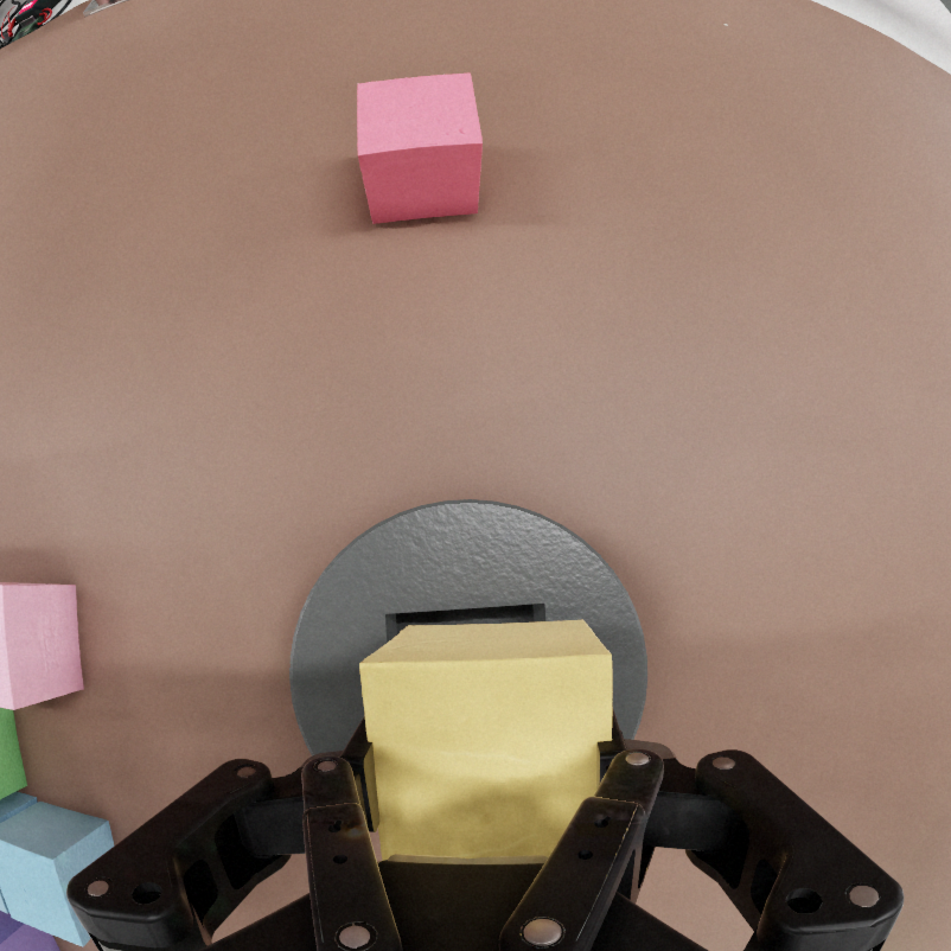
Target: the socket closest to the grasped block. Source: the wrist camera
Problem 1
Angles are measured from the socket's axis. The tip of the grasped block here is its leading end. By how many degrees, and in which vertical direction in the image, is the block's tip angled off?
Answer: 3° up

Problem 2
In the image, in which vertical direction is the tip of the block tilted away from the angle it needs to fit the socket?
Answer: Up

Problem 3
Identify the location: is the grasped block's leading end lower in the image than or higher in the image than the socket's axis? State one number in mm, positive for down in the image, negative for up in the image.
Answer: 1.3

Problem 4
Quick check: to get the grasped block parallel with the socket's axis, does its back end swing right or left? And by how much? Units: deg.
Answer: Right, 7°

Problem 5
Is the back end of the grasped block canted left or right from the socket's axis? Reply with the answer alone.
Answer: Left

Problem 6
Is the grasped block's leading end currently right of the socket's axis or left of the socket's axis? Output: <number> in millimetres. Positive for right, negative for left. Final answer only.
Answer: 9.4

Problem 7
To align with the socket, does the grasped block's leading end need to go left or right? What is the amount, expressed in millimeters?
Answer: Left, 9.4 mm
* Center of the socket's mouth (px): (470,685)
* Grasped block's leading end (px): (498,705)
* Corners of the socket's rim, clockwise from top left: (384,613), (545,603), (552,750), (398,761)
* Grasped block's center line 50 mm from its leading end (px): (490,761)
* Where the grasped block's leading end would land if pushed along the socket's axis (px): (493,688)
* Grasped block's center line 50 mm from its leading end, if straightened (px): (512,752)
